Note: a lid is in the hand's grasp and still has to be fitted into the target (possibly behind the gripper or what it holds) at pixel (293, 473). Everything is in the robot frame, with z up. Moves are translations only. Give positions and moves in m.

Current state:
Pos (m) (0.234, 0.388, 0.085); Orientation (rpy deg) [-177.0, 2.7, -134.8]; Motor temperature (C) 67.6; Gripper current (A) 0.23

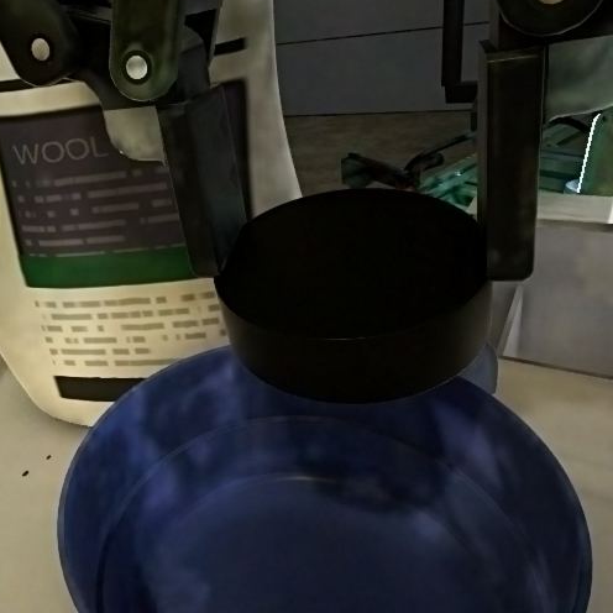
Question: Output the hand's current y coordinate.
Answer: 0.388 m

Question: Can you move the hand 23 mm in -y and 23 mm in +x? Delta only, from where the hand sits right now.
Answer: (0.023, -0.023, 0.000)
